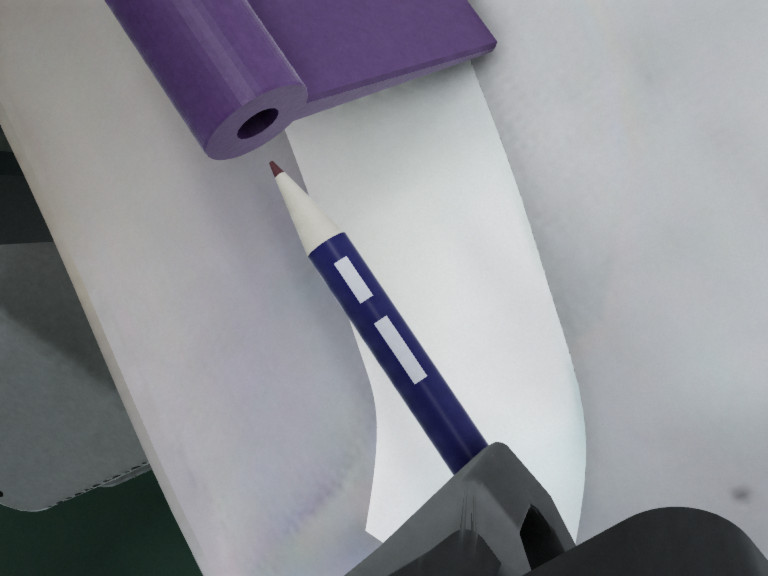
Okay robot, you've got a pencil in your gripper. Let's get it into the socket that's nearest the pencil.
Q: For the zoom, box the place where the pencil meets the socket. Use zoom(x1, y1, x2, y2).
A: zoom(180, 40, 450, 310)
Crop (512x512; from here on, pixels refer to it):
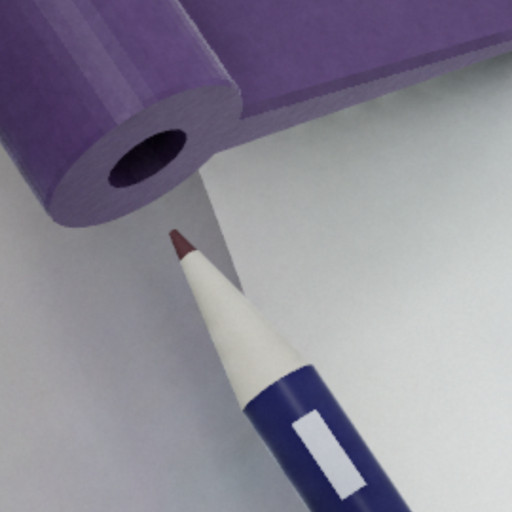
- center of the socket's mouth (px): [147, 158]
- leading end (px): [171, 230]
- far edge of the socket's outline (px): [157, 172]
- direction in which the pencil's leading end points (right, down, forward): [-0.56, -0.82, 0.10]
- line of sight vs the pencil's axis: 73.4°
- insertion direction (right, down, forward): [-0.55, -0.82, 0.14]
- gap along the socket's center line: 8.9 mm
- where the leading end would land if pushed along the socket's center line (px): [119, 152]
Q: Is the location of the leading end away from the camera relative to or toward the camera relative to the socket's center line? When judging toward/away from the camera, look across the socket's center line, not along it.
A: toward
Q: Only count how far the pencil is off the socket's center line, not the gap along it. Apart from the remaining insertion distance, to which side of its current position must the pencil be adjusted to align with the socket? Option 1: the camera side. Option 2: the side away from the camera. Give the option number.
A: 2
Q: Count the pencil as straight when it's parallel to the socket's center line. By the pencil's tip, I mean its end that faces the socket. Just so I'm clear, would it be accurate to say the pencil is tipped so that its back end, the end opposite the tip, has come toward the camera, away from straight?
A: No
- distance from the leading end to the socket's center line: 5.4 mm
